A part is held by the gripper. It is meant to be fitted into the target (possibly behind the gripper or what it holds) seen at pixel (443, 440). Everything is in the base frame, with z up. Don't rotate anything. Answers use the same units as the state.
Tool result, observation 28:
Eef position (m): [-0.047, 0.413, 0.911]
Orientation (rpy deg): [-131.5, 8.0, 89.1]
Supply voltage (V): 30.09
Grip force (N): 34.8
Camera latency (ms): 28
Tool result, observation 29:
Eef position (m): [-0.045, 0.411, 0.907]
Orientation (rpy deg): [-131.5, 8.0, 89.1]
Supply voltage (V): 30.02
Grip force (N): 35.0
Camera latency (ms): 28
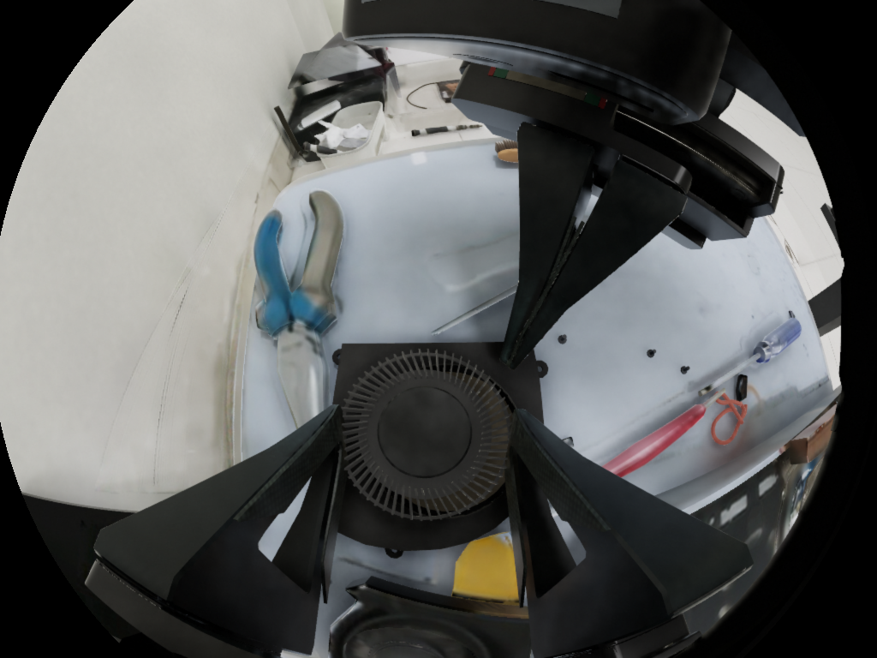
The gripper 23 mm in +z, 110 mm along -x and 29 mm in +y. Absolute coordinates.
[-0.155, 0.440, 0.930]
